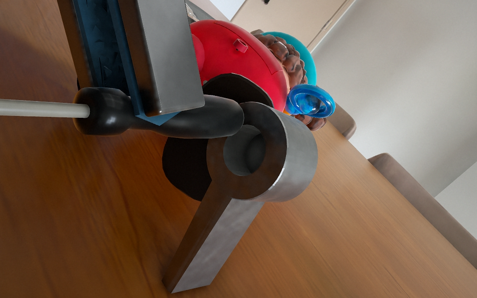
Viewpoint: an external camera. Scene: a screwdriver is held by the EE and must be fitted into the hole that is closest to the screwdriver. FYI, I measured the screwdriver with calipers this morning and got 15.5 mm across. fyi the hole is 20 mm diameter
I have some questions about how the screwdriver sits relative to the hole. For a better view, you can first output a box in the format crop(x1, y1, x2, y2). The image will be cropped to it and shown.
crop(140, 40, 300, 200)
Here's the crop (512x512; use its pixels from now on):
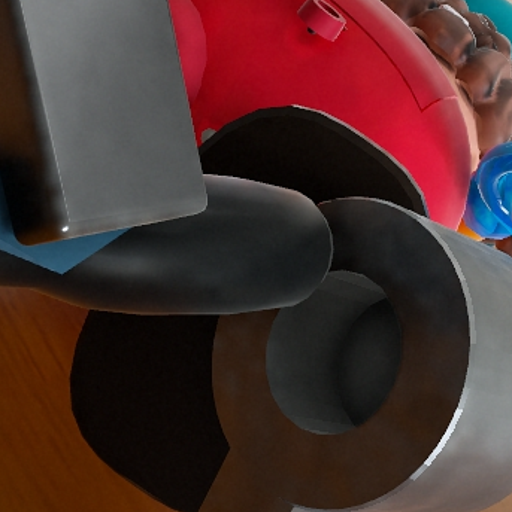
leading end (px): (298, 249)
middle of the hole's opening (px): (331, 351)
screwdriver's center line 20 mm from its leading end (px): (196, 244)
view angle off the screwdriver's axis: 34 degrees
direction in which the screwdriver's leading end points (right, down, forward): [0.55, -0.04, 0.83]
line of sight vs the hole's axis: 36 degrees
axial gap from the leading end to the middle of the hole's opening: 2 mm
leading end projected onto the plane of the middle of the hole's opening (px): (305, 251)
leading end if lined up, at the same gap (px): (323, 350)

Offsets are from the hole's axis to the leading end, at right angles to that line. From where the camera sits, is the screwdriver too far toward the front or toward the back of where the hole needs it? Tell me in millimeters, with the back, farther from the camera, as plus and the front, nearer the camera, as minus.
+8 mm

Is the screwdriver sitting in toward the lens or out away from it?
out

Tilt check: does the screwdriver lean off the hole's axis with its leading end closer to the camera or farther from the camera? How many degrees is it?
6 degrees farther

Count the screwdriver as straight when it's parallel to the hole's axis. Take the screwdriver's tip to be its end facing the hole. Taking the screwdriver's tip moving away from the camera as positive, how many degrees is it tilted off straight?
6°
